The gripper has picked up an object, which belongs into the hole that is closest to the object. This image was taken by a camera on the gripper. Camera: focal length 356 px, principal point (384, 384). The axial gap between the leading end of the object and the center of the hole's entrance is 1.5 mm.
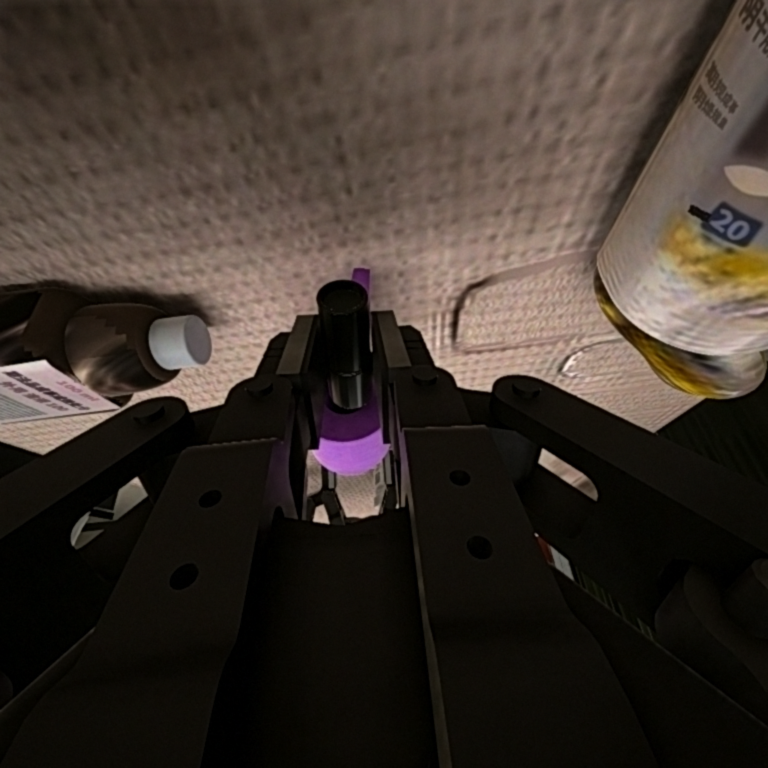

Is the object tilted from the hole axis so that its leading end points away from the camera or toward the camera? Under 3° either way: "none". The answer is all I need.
Toward

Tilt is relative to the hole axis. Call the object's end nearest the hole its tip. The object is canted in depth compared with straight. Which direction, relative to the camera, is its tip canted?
Toward the camera
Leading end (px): (351, 390)
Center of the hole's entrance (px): (345, 393)
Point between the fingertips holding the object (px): (347, 351)
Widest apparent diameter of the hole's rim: 46 px
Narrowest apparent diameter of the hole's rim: 40 px
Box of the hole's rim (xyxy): [322, 373, 367, 414]
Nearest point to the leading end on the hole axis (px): (344, 391)
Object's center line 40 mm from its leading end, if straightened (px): (344, 318)
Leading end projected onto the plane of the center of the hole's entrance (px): (351, 392)
